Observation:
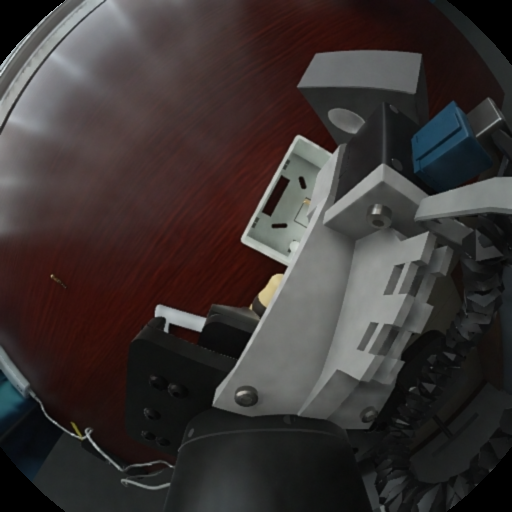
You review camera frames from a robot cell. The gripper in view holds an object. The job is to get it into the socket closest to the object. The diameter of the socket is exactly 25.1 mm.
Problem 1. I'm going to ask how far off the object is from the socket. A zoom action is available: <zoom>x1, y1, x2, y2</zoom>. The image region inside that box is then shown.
<zoom>190, 70, 450, 330</zoom>
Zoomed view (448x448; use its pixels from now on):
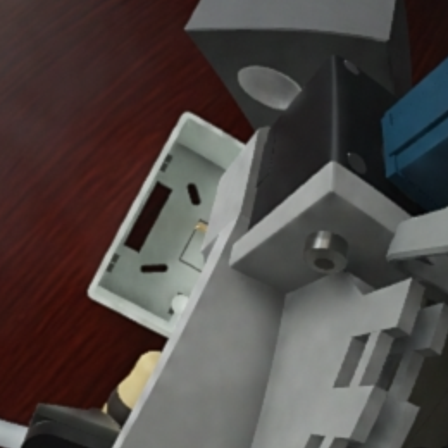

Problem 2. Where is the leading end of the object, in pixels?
(166, 358)

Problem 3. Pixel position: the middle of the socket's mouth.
(270, 88)

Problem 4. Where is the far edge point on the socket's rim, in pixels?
(265, 103)

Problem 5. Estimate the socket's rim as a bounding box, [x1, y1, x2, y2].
[240, 68, 301, 108]

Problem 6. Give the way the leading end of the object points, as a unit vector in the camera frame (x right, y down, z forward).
[0.38, -0.84, -0.39]

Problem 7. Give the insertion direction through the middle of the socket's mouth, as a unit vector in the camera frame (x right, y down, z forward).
[0.42, -0.90, -0.15]

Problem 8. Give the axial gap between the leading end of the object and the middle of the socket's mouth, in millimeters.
111 mm

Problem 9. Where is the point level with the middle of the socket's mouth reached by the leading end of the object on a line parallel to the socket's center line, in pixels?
(283, 94)

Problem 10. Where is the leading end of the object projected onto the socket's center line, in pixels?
(152, 351)

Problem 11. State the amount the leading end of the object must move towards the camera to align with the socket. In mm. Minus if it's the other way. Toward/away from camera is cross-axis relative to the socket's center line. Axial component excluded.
0

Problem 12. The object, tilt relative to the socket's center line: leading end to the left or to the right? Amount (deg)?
Right, 2°

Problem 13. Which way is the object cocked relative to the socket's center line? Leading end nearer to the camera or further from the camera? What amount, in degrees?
Nearer, 14°
